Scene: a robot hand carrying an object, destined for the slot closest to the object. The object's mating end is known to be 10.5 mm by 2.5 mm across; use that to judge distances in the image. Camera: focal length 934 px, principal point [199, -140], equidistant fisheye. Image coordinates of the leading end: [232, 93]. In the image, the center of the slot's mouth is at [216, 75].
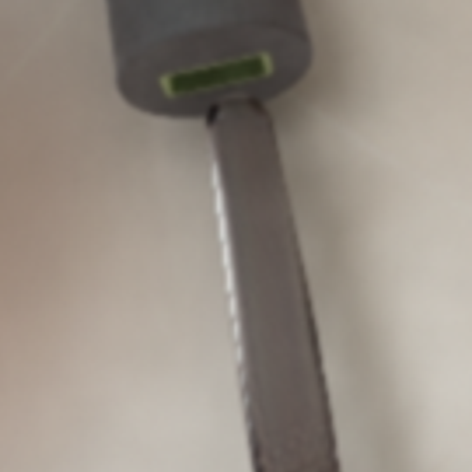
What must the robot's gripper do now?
Twist the object 8° counterclockwise, as seen from its rear end. Shift the object 1.8 mm left and 1.8 mm closer to the camera. Then push it straight in.
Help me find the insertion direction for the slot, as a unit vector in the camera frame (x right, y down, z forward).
[-0.16, -0.76, 0.63]
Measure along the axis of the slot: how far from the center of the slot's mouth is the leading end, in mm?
2.6 mm
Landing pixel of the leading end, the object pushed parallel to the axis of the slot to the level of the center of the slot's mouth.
[229, 78]
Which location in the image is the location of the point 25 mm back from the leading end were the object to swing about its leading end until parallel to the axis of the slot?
[265, 250]
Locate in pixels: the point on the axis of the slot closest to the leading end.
[219, 90]
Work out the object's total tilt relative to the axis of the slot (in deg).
1
